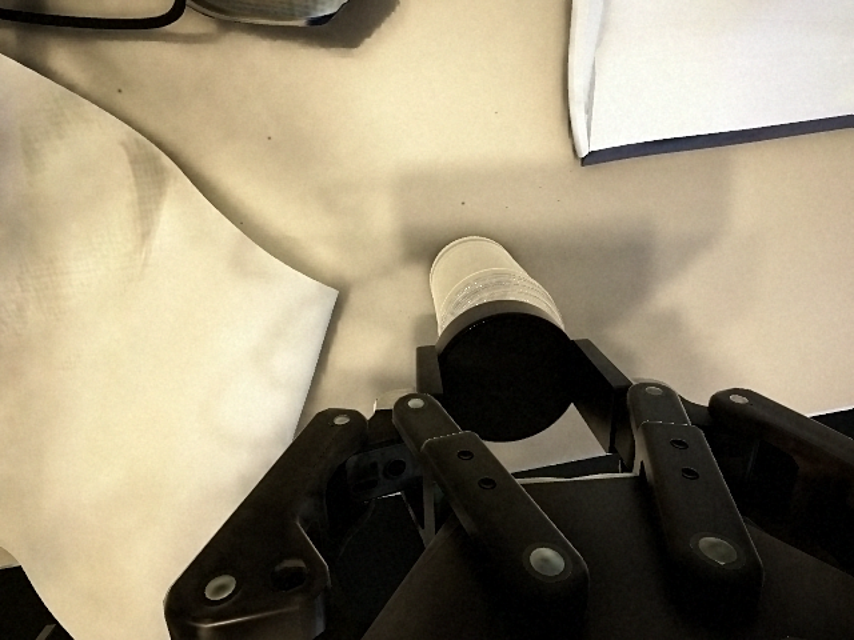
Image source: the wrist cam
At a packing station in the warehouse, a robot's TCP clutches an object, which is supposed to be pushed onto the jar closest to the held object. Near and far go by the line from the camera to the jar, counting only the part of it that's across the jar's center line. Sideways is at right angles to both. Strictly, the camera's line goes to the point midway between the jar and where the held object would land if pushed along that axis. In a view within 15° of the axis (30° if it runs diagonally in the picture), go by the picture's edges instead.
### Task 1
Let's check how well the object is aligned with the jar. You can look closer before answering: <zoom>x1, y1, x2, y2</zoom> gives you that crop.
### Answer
<zoom>370, 250, 600, 480</zoom>
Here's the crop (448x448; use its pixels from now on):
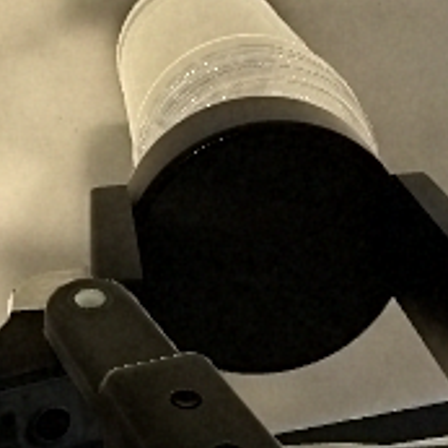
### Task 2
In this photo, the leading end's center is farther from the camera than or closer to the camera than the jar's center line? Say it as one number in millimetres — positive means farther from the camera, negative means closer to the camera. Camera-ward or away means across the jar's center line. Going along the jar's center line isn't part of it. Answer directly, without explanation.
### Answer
2.4
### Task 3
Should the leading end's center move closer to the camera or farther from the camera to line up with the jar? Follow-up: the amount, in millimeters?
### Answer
2.4 mm closer
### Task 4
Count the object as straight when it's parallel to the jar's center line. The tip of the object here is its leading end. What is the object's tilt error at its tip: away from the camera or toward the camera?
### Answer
The tip is off by 2.5° toward the camera.
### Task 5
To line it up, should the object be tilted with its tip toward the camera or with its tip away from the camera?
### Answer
Tilt it 2.5° with its tip away from the camera.
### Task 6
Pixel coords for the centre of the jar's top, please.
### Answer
(268,190)
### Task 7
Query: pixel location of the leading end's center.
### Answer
(253,222)
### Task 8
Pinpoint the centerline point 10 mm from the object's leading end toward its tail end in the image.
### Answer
(264,248)
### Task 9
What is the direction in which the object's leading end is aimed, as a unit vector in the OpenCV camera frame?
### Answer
[-0.05, -0.38, 0.92]
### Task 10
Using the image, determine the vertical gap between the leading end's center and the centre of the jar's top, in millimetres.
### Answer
4.4
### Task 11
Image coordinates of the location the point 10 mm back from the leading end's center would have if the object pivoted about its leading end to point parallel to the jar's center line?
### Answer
(264,246)
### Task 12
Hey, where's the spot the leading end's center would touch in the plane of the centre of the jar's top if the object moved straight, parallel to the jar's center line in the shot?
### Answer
(249,212)
